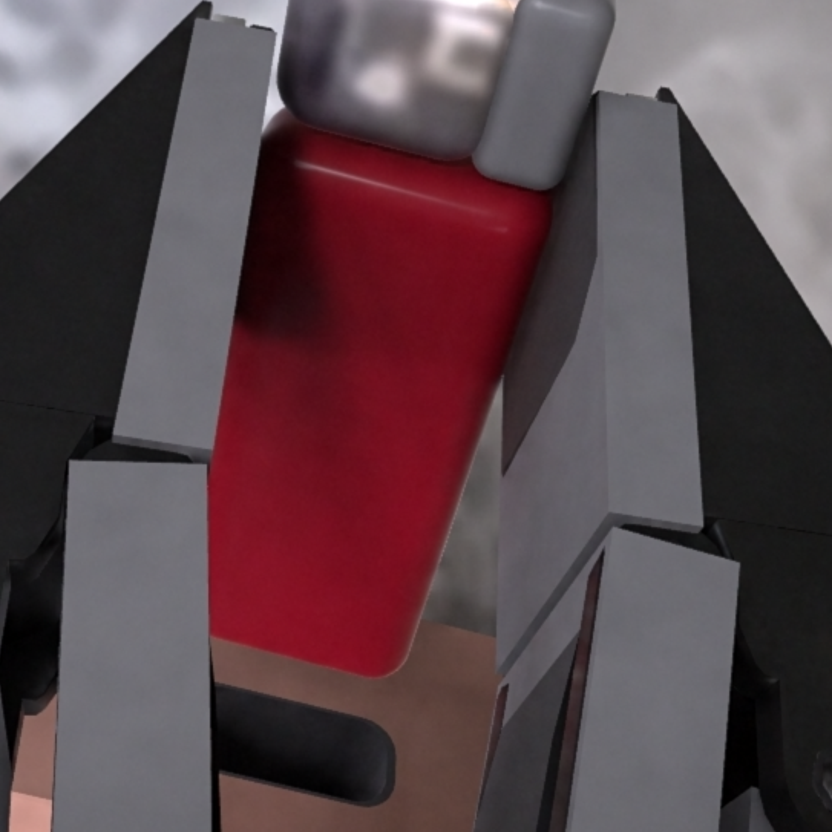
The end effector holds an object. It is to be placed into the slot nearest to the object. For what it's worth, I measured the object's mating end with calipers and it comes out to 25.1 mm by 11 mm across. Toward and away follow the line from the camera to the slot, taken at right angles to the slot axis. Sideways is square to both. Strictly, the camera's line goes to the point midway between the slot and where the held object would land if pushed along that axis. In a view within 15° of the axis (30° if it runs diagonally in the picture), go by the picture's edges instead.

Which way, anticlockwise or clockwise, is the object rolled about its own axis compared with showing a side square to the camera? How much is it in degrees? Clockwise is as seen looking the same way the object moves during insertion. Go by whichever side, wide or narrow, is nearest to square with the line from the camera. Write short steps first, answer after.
Across its leading end, its midline runs from [192, 607] to [395, 661]
Square to the camera, that would run from [192, 608] to [395, 660]
So it's rolled about 1° clockwise
Answer: Clockwise, 1°
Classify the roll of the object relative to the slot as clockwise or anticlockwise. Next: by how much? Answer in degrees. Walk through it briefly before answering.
Across its leading end, its midline runs from [192, 607] to [395, 661]
Matched to the slot, that would run from [189, 617] to [396, 651]
So it's rolled about 7° clockwise
Answer: Clockwise, 7°
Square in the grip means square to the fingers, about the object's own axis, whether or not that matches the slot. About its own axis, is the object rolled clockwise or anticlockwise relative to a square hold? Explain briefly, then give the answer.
Across its leading end, its midline runs from [192, 607] to [395, 661]
Square in the fingers, that would run from [189, 619] to [396, 649]
So it's rolled about 8° clockwise
Answer: Clockwise
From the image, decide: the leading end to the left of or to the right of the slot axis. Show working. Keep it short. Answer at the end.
Leading end at [293, 634], slot at [287, 743]
Gap along the axis ≈ 22.5 mm
Pushed straight in, it lands at [240, 742]
Its miss has a component of 41.6 px to the left
Scale that way ≈ 8.22 px/mm
Offset = 41.6 / 8.22 = 5.1 mm
Answer: Left
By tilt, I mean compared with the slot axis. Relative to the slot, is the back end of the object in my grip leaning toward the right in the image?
No
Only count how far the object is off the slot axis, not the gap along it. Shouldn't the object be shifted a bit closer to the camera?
No
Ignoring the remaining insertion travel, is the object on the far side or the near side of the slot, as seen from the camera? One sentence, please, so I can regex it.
It is on the near side.
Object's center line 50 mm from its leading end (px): [387, 264]
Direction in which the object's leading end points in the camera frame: [-0.17, 0.73, 0.66]
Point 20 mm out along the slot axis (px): [337, 649]
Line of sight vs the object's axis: 41°
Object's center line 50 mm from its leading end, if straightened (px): [459, 293]
